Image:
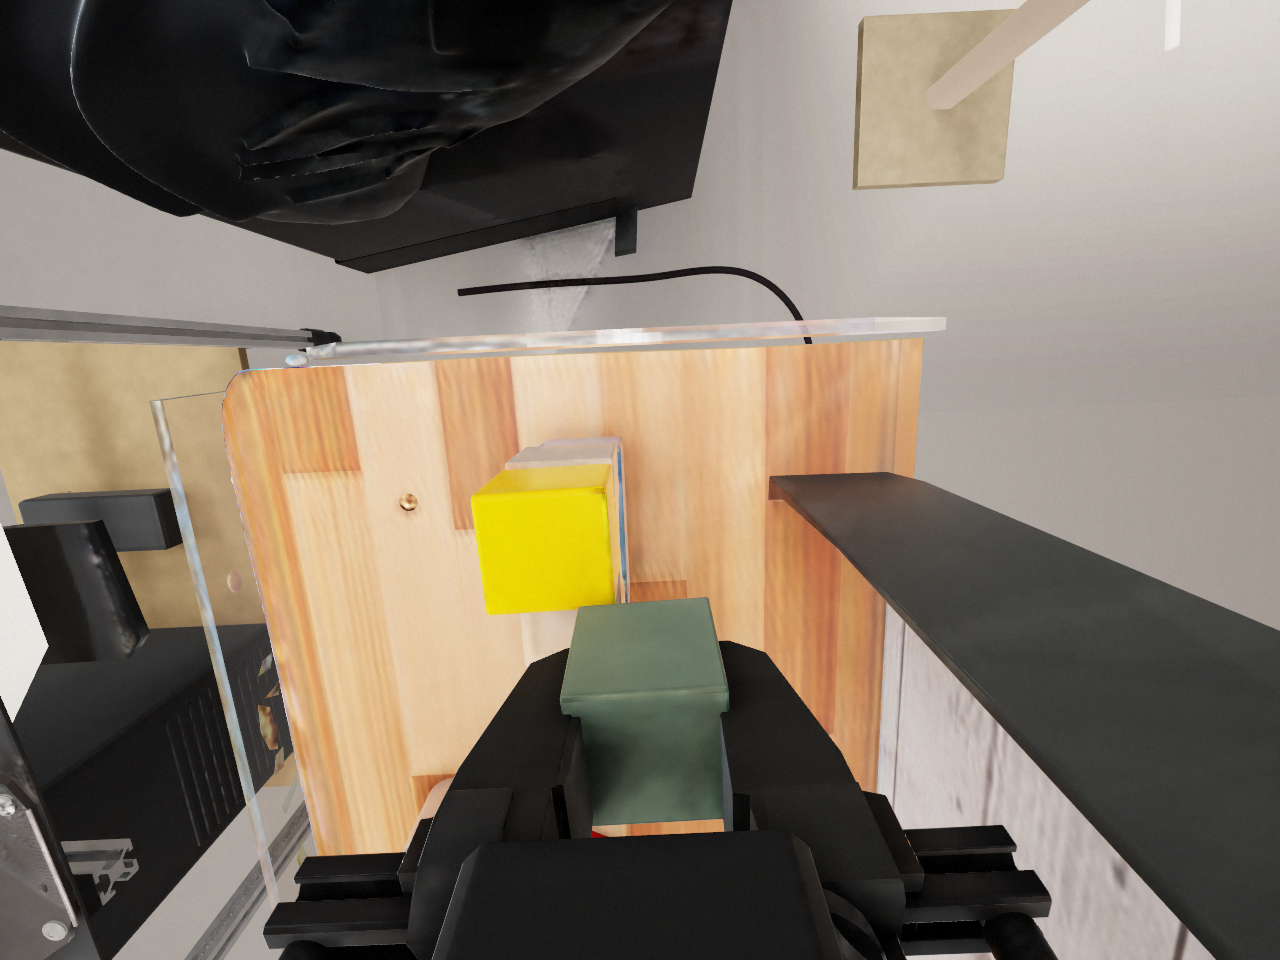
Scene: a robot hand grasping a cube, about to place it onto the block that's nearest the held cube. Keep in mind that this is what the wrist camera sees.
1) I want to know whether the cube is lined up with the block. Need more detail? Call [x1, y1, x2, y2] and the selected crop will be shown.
[450, 380, 900, 830]
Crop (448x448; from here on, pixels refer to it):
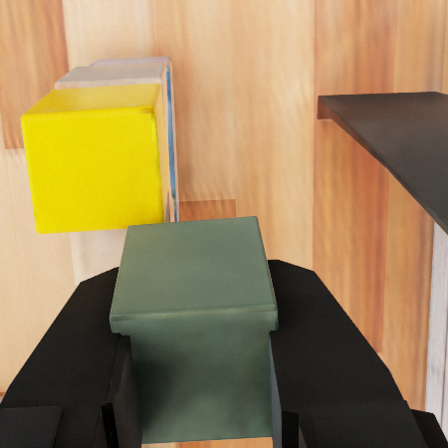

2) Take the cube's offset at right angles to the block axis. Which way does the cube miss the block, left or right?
right

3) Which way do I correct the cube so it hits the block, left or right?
left

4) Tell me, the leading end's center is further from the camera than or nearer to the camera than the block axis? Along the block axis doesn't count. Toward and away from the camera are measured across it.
Nearer

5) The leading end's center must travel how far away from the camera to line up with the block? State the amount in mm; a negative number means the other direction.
8.5

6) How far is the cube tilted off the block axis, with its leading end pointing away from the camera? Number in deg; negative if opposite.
-6.6

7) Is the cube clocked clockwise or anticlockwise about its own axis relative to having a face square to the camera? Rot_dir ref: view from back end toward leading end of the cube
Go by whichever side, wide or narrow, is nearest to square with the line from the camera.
Anticlockwise

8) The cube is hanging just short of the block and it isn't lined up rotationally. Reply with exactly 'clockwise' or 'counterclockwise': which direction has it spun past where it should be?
counterclockwise

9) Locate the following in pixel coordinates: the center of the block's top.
(120, 236)

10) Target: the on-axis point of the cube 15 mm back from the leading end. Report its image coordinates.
(198, 324)

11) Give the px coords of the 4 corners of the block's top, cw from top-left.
(63, 186), (168, 181), (174, 283), (73, 288)

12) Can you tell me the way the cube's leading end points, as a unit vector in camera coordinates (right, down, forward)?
[0.00, -0.33, 0.94]

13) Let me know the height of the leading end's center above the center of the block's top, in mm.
31.9

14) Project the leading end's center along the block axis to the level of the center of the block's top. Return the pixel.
(194, 215)
